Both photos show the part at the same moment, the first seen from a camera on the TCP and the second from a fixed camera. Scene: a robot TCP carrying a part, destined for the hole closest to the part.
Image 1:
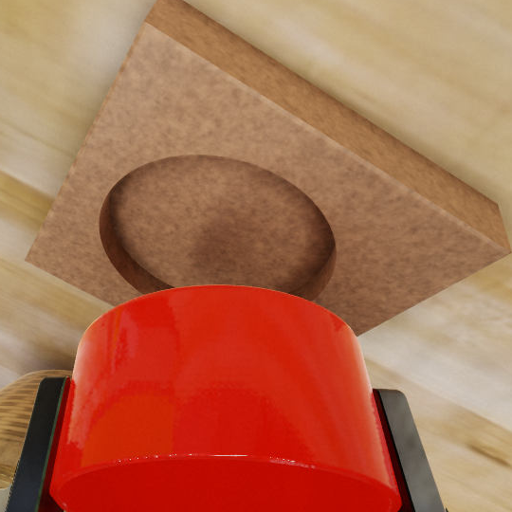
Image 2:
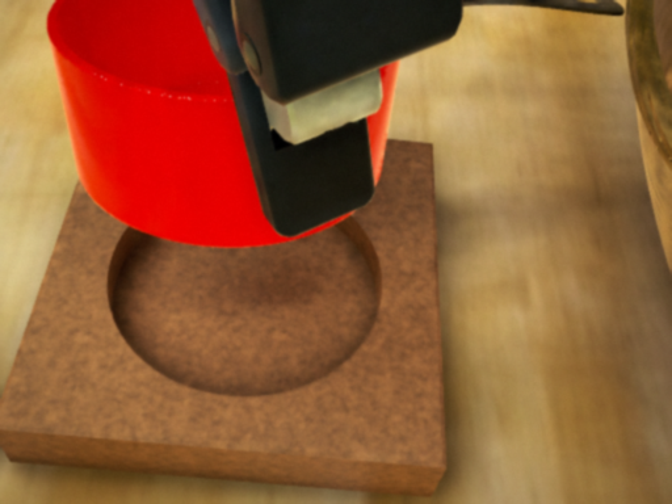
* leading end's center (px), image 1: (215, 359)
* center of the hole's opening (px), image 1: (211, 251)
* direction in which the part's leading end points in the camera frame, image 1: [0.05, -0.77, 0.64]
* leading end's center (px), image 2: (232, 157)
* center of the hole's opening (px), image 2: (247, 273)
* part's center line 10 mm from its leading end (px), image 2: (232, 120)
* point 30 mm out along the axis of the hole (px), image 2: (248, 200)
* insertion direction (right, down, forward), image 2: [-0.10, 0.61, 0.79]
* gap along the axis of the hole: 37.6 mm
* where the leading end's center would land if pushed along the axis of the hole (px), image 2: (233, 253)
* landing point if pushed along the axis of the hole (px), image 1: (236, 253)

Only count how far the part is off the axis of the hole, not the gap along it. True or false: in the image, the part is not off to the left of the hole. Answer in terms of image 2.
False

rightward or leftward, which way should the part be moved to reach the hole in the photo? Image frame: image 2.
rightward

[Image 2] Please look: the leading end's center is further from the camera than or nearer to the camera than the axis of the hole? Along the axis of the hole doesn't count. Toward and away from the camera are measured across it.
further

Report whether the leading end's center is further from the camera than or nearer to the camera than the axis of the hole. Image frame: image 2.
further

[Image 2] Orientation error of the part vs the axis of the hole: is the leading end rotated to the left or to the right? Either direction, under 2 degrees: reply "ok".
ok

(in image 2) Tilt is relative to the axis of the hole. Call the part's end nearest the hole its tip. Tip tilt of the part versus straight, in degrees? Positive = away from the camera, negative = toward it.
-12.3°

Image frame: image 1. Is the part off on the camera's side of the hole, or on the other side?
the camera's side

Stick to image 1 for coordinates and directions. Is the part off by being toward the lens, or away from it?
Toward the lens, 1.6 mm.
